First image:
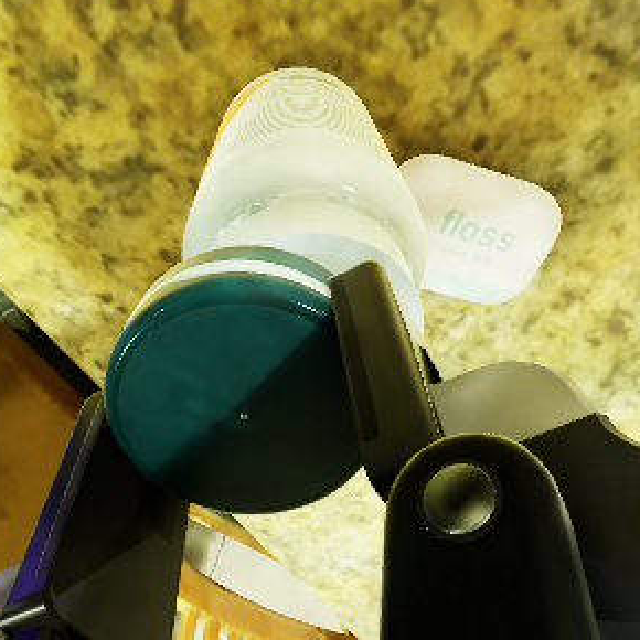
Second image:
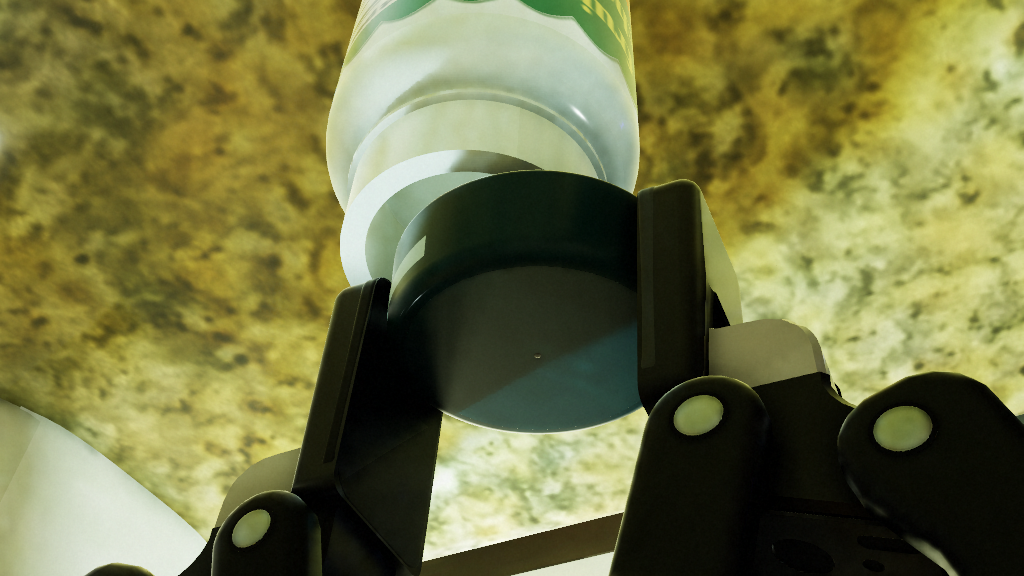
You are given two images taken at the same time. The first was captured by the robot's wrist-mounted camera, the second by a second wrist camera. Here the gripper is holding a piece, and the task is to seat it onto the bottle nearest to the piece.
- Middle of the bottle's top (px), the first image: (309, 335)
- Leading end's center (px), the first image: (252, 360)
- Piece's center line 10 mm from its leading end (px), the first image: (246, 397)
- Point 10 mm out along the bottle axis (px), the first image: (312, 375)
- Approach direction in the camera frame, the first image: [0.00, -0.53, 0.85]
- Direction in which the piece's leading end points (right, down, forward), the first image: [0.03, -0.42, 0.91]
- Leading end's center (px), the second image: (537, 273)
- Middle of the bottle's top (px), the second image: (471, 259)
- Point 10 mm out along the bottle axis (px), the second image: (467, 306)
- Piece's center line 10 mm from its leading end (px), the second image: (537, 328)
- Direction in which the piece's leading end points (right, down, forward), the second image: [0.02, -0.75, 0.66]
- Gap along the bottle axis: 4.0 mm
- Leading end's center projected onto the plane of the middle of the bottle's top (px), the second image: (538, 255)
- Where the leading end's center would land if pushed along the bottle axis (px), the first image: (254, 345)
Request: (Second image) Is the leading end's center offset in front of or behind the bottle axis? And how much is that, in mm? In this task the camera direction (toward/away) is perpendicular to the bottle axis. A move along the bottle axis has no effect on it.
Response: In front, 1.5 mm
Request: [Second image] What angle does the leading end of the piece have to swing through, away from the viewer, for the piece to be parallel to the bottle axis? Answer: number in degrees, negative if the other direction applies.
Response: 7.6
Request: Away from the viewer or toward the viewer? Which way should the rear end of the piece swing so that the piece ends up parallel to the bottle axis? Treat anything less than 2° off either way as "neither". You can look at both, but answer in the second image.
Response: Toward
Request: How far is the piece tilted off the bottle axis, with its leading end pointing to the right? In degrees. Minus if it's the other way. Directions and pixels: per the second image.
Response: -1.4
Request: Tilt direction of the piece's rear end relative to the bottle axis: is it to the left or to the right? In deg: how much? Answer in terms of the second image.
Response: Right, 1.4°
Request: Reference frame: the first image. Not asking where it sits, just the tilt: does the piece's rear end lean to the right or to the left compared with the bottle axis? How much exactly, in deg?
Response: Left, 1.9°
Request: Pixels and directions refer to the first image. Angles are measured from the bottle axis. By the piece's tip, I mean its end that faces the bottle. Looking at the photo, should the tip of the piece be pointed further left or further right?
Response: It should be pointed further left.
